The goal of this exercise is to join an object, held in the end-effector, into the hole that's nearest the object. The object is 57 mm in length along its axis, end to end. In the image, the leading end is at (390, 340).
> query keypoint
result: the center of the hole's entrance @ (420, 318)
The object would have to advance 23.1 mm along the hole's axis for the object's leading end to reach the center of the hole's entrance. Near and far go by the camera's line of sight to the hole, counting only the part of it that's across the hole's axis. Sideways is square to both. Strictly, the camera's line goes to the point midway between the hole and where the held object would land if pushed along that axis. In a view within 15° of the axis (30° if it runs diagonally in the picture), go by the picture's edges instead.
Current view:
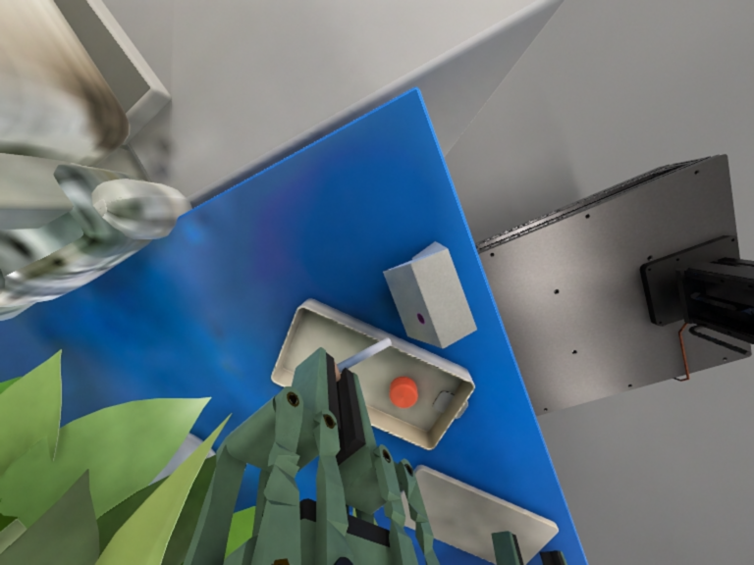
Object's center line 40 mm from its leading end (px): (338, 367)

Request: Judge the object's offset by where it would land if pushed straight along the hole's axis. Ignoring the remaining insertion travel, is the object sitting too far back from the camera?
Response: Yes.

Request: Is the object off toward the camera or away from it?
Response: away
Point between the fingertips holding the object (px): (327, 375)

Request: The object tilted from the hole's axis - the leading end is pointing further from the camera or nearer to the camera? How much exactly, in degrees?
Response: Nearer, 1°
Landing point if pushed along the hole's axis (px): (416, 327)
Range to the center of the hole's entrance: 17.6 cm
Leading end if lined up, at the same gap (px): (392, 332)
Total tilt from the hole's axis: 1°
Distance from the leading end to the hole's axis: 15.5 mm
